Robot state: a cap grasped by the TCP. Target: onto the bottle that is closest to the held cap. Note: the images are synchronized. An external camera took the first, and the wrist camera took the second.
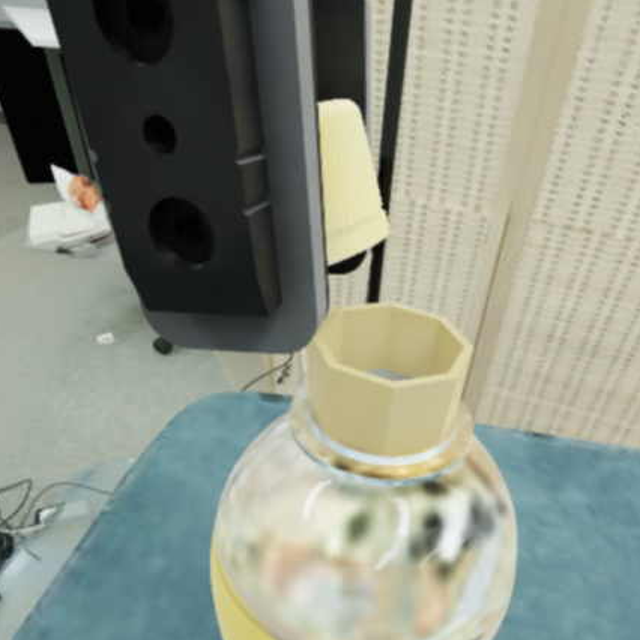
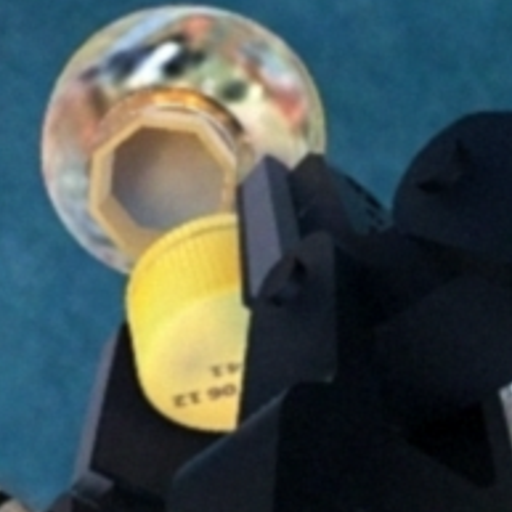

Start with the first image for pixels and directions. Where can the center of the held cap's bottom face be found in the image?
(292,258)

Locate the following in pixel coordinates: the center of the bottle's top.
(392,339)

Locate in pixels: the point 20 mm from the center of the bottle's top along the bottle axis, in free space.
(412,199)

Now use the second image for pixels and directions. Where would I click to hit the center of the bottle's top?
(161,191)

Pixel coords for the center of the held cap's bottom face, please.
(222,293)

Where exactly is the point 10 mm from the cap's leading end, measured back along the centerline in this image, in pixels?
(235,336)

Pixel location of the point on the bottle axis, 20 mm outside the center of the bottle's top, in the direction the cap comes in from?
(145,223)

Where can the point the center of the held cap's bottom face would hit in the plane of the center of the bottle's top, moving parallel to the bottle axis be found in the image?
(223,277)

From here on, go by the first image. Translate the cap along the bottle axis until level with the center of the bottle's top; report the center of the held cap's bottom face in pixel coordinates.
(292,305)

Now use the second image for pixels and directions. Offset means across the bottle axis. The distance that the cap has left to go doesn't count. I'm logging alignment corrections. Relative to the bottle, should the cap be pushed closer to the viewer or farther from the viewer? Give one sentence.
It should be pushed closer to the viewer.

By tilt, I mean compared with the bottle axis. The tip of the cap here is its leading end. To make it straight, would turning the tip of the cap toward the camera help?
No

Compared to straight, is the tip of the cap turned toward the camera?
Yes

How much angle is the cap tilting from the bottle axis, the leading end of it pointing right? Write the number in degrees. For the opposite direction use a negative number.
-16

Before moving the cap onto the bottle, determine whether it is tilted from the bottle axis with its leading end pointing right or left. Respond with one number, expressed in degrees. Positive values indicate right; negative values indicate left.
-16

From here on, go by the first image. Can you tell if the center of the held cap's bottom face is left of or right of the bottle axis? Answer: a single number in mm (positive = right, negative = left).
-16.1

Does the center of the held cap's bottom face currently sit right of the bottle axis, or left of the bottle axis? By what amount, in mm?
16.1 mm left

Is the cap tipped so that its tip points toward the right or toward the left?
Its tip points toward the right.
